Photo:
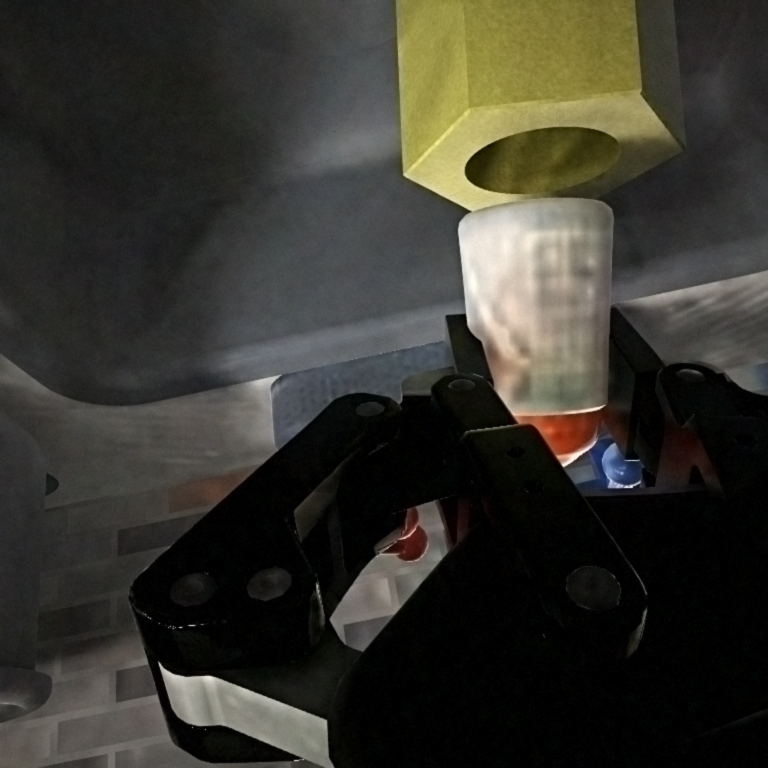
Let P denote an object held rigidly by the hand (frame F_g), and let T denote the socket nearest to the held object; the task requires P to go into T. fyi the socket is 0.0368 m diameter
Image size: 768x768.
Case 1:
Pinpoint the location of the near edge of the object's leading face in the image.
(531, 196)

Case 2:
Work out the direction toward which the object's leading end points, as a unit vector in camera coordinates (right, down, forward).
[-0.05, -1.00, -0.07]

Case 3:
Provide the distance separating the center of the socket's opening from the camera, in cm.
17.2 cm

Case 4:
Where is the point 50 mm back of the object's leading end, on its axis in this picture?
(540, 424)

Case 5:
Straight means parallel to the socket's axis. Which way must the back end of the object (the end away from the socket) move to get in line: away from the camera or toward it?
Toward it

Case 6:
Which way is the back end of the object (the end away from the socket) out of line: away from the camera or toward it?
Away from the camera

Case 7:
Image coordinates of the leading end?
(533, 211)

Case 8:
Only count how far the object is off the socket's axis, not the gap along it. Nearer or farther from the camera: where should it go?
farther

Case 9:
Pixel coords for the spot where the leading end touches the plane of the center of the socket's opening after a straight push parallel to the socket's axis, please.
(529, 155)

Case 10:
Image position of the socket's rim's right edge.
(620, 153)

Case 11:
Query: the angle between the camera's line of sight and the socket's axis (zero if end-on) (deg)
66.6 degrees

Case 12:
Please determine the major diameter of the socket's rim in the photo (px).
158 px

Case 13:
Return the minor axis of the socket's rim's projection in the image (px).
63 px

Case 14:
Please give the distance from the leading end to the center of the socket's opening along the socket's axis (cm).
1.37 cm

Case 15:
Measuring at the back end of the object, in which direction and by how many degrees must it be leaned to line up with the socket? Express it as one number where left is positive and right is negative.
-1.8°

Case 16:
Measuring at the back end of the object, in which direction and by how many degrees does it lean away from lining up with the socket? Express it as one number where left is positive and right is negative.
+1.8°
